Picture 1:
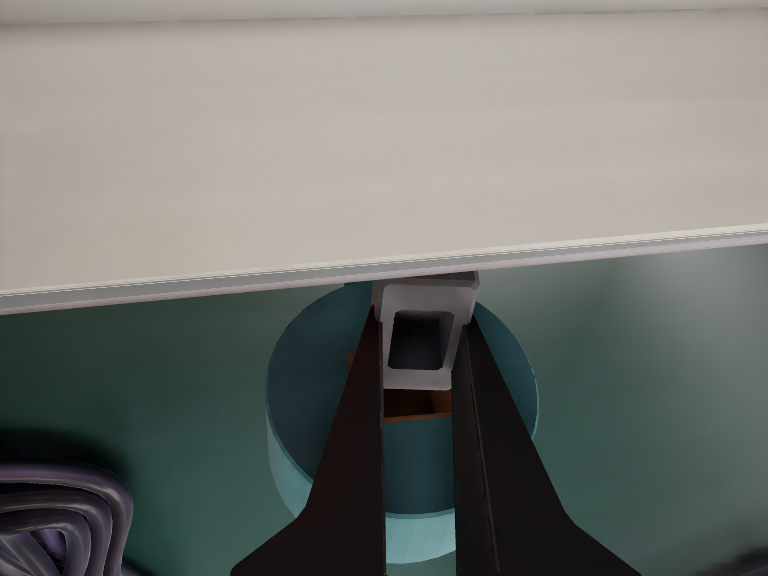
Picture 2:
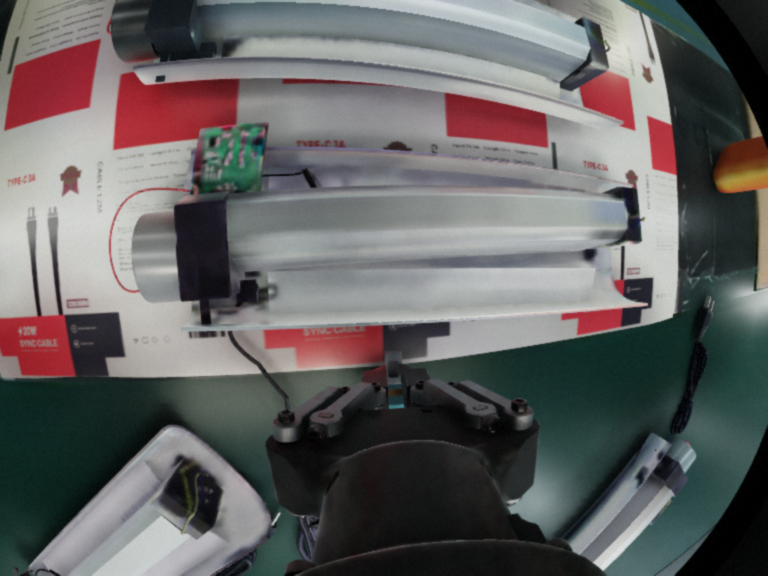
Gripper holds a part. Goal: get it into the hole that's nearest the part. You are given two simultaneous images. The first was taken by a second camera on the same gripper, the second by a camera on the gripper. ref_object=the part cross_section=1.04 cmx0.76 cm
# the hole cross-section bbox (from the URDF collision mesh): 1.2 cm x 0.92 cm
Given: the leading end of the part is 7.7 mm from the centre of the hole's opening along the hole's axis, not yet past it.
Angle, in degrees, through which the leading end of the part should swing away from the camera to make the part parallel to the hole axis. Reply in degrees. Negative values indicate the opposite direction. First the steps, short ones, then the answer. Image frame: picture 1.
If it were straight, the part would be seen about 32° from end-on
It's seen about 37° from end-on
Its rear end leans 37 - 32 = 5° further from the camera, so its leading end points nearer to the camera
So: 5

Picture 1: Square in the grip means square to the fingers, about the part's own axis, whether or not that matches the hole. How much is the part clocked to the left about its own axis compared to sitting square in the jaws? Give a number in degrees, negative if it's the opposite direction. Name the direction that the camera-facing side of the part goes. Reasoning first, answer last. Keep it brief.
Across its leading end, its midline runs from (366, 364) to (451, 367)
Square in the fingers, that would run from (366, 363) to (451, 367)
So it's rolled about 1° to the right
So: -1

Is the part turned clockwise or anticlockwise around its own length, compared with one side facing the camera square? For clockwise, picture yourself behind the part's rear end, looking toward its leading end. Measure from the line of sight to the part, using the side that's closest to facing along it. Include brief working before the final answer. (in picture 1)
Across its leading end, its midline runs from (366, 364) to (451, 367)
Square to the camera, that would run from (367, 358) to (451, 373)
So it's rolled about 10° anticlockwise
So: anticlockwise

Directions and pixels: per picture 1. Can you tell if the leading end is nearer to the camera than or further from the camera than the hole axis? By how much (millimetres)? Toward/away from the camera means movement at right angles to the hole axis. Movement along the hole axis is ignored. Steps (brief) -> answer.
Picture 1: leading end at (409, 365), hole at (403, 384)
Picture 2: leading end at (393, 382), hole at (393, 392)
Let g be the gap along the axis, d the offset away from picture 1's camera, and s the offset to the right in picture 1
s ≈ 0.2 mm
In picture 1 it looks 2.4 mm out along the axis: 0.52 g + 0.86 d = 2.4
In picture 2 it looks 6.2 mm out along the axis: 0.91 g + 0.41 d - 0.06 s = 6.2
Solving: g = 7.7 mm, d = -1.8 mm
So: 1.8 mm nearer

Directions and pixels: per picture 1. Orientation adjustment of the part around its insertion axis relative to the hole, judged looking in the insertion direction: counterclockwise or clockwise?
counterclockwise

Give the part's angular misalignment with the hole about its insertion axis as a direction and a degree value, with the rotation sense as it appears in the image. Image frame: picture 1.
clockwise 7 deg

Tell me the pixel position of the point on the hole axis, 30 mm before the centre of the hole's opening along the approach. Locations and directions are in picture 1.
(433, 235)

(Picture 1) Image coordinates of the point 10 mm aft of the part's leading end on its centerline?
(418, 313)

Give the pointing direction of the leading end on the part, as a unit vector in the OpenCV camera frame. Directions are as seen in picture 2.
[0.03, 1.00, 0.07]

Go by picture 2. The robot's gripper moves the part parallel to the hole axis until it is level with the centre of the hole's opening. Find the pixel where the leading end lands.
(393, 393)

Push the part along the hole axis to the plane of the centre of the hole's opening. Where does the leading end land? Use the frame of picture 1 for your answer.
(402, 397)
